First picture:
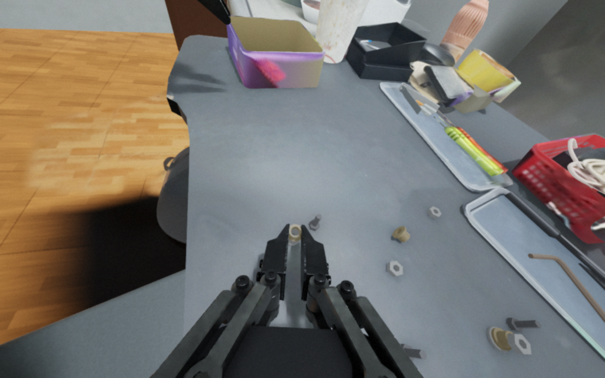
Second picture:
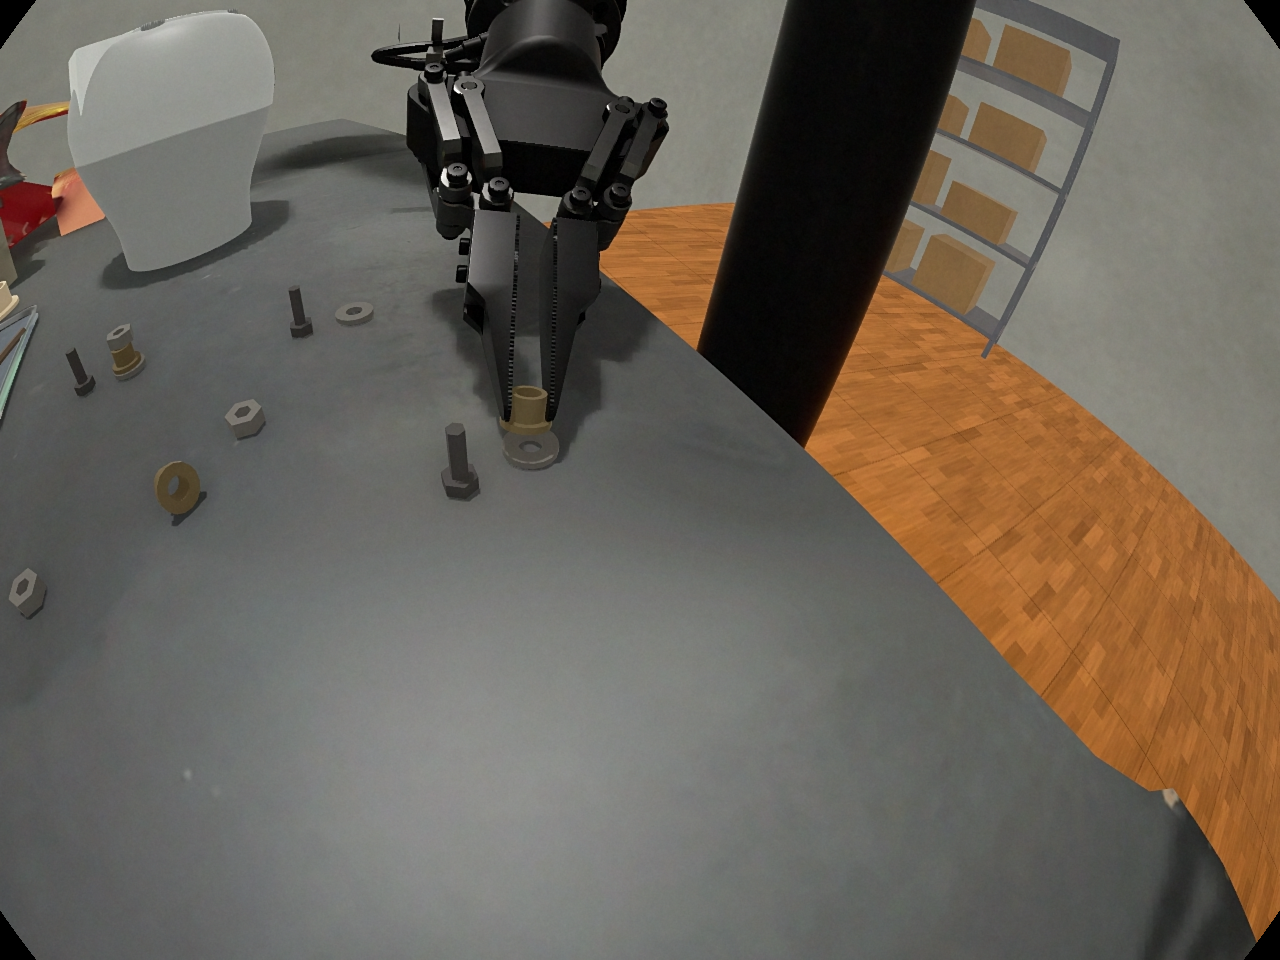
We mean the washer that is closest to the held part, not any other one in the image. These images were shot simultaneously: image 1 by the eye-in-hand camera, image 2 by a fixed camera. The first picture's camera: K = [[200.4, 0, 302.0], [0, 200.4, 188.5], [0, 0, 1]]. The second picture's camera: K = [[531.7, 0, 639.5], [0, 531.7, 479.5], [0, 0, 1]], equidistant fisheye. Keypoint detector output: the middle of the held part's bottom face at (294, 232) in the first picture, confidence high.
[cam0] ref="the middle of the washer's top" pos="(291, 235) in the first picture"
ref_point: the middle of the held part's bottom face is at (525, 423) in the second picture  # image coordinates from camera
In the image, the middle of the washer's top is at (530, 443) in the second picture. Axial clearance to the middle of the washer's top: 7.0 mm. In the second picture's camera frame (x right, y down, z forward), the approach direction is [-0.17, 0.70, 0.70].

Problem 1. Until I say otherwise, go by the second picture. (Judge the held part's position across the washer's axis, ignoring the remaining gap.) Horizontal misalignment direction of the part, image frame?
left
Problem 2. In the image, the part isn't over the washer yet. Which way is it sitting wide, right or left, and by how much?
Left, 1.5 mm
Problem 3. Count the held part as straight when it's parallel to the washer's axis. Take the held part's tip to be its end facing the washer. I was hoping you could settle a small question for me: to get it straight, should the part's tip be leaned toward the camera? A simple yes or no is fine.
No
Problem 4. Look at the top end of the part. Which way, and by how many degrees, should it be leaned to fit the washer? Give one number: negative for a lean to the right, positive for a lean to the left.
+3°
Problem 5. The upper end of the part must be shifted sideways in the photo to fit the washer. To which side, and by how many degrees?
Left, 3°
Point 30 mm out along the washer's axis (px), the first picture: (297, 219)
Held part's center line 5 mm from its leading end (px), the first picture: (295, 231)
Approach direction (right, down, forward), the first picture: [-0.19, 0.58, 0.80]
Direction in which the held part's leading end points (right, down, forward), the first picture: [-0.08, 0.36, 0.93]
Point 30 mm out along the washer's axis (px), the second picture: (534, 350)
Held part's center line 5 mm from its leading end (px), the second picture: (527, 406)
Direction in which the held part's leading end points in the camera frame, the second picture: [-0.18, 0.86, 0.48]
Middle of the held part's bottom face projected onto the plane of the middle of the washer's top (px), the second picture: (524, 443)
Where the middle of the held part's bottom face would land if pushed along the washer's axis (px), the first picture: (293, 236)
